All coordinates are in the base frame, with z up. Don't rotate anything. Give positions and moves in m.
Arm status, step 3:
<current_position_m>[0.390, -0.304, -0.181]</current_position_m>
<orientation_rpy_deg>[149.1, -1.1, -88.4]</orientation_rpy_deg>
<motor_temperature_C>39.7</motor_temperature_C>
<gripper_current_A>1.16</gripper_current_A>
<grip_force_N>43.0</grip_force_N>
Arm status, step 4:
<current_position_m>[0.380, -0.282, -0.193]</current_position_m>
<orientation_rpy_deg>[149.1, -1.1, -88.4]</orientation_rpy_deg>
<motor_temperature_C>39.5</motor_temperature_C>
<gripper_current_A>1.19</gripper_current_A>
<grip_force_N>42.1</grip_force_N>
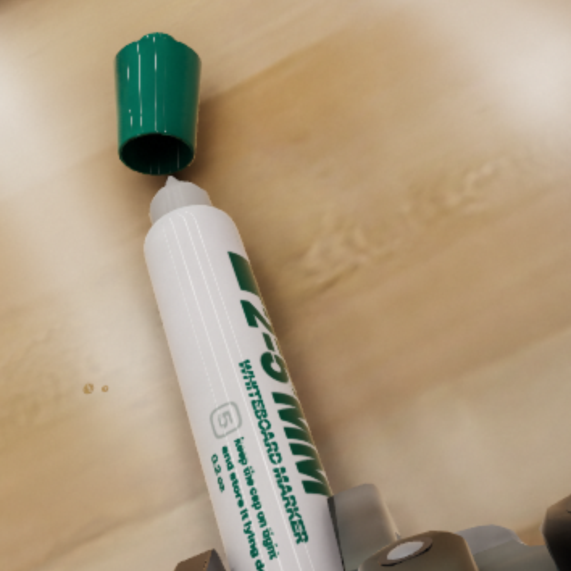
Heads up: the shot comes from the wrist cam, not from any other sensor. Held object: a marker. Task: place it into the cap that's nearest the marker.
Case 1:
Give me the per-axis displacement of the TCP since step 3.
[-0.010, 0.022, -0.012]
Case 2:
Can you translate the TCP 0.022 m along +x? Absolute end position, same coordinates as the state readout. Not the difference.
[0.402, -0.282, -0.193]
